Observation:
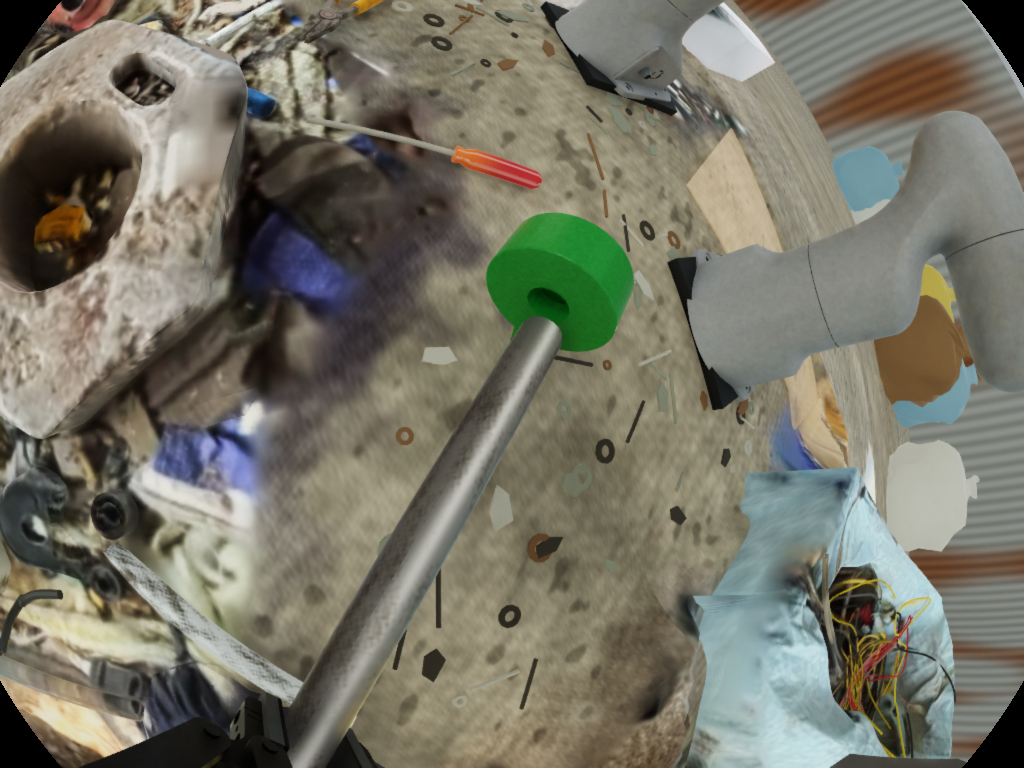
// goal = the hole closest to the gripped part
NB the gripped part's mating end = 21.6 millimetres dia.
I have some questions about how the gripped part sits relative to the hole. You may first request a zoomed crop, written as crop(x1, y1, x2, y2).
crop(400, 200, 670, 470)
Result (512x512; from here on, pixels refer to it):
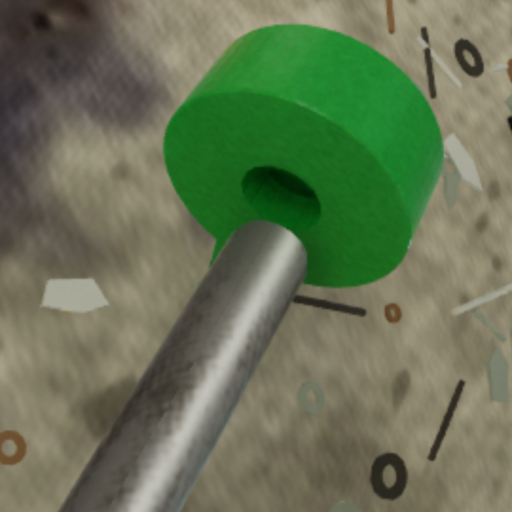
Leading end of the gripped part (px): (271, 249)
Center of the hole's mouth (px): (280, 198)

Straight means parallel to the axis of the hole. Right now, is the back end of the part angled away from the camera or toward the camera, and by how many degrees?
Toward the camera, 6 degrees

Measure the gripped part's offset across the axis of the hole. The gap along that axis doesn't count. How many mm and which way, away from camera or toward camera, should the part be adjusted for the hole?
2.8 mm toward the camera.
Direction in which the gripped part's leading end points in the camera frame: [0.43, -0.74, 0.51]
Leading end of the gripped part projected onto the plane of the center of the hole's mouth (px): (292, 213)
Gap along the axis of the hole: 13.6 mm
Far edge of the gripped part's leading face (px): (258, 270)

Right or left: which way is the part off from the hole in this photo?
It's off to the right.
